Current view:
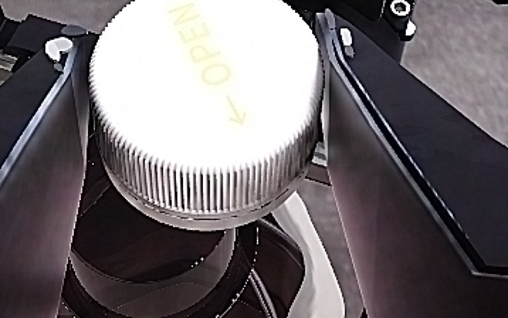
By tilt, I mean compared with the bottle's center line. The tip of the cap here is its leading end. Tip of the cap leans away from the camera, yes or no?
No

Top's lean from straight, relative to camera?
3.1° away from the camera.

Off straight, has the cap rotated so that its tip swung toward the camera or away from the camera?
Toward the camera

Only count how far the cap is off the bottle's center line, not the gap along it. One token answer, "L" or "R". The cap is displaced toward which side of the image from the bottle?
R

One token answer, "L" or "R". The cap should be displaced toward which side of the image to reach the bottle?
L

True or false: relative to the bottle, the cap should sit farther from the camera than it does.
False

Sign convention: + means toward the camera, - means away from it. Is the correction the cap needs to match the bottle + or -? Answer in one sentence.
The correction is +.
